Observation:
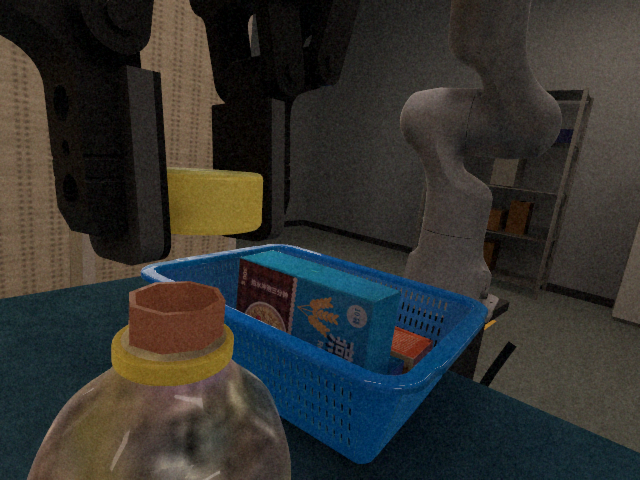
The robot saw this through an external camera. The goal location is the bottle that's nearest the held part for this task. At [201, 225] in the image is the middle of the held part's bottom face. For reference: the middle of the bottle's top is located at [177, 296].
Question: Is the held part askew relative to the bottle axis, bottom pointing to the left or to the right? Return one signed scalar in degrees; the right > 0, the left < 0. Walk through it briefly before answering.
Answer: Bottom at [201, 225]
10 mm back along its center line: [202, 185]
If it were straight, that would be at [204, 185]
The difference has a component of 1.8 px to the left
At about 4.3 px/mm, that's 1.8 / 4.3 = 0.4 mm
Its back end leans asin(0.4 / 10) = 2° that way, so its bottom points to the right
=> 2
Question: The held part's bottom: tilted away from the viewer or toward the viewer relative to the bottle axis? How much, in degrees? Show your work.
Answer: If it were straight, the held part would be seen about 78° from end-on
It's seen about 81° from end-on
Its back end leans 81 - 78 = 3° away from the viewer, so its bottom points toward the viewer
=> Toward, 3°
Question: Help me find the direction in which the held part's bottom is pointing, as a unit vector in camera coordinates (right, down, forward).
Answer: [-0.07, 0.98, 0.18]
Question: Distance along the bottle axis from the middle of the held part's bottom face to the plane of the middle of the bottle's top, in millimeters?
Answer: 19.1 mm
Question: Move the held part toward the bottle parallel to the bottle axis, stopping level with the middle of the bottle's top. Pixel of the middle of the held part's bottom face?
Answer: [197, 297]
